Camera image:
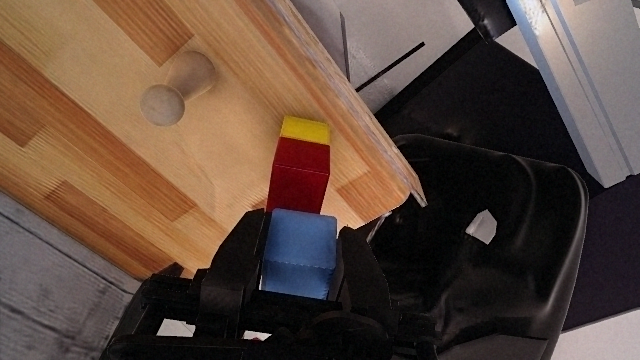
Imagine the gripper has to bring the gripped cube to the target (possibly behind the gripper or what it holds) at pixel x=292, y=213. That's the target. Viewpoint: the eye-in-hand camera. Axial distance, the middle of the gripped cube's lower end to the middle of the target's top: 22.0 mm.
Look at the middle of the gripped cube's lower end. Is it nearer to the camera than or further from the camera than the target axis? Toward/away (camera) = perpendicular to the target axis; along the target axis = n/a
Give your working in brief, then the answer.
Leading end at [301, 231], target at [292, 213]
Gap along the axis ≈ 22.0 mm
Pushed straight on, it lands at [304, 203]
Its miss has a component of 11.0 px nearer to the camera
Scale that way ≈ 1.43 px/mm
Offset = 11.0 / 1.43 = 7.7 mm
Final answer: Nearer

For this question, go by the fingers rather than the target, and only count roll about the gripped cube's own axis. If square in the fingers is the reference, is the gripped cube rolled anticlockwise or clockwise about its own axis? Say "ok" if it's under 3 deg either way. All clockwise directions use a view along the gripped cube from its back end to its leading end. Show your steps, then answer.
Across its leading end, its midline runs from [271, 227] to [331, 236]
Square in the fingers, that would run from [271, 226] to [331, 236]
So it's rolled about 2° anticlockwise
Final answer: ok

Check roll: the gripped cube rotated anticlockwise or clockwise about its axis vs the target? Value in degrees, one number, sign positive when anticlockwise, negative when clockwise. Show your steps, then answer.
Across its leading end, its midline runs from [271, 227] to [331, 236]
Matched to the target, that would run from [271, 226] to [331, 236]
So it's rolled about 2° anticlockwise
Final answer: 2

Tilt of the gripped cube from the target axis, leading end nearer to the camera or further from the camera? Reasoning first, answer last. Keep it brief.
If it were straight, the gripped cube would be seen about 43° from end-on
It's seen about 50° from end-on
Its back end leans 50 - 43 = 7° further from the camera, so its leading end points nearer to the camera
Final answer: Nearer

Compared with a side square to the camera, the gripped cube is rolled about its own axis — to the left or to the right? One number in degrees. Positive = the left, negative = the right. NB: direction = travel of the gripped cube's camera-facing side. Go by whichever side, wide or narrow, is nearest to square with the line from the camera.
-2

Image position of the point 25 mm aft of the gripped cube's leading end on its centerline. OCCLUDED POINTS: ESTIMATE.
[296, 276]

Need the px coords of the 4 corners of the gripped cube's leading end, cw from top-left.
[273, 207], [337, 216], [326, 253], [269, 245]
